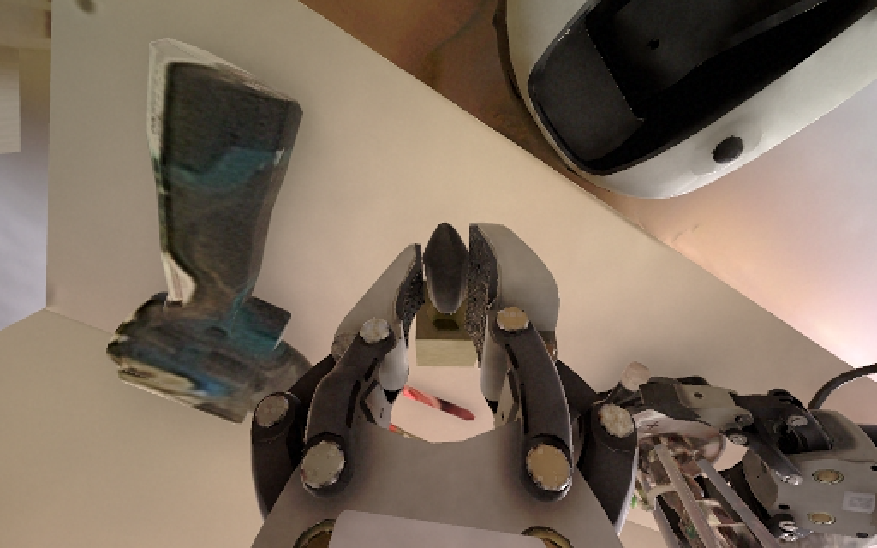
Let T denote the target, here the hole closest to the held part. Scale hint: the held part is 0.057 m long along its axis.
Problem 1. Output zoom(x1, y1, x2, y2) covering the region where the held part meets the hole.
zoom(370, 200, 550, 380)
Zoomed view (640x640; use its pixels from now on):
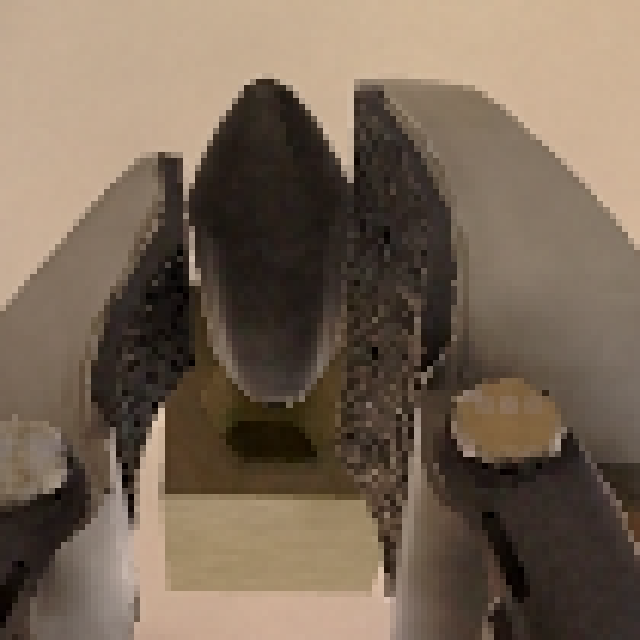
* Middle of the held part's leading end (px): [277, 393]
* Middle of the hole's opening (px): [275, 398]
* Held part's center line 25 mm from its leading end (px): [273, 281]
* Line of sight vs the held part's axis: 34°
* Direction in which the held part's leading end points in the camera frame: [0.04, 0.65, 0.76]
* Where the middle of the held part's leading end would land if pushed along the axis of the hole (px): [275, 401]
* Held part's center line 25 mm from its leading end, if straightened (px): [289, 307]
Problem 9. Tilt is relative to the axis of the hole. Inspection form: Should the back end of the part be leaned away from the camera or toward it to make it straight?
The back end should be leaned 8° toward the camera.
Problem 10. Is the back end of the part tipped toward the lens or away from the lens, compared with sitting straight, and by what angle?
Away from the lens, 8°
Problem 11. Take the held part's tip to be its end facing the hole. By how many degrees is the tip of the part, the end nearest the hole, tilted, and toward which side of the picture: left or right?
6° to the right
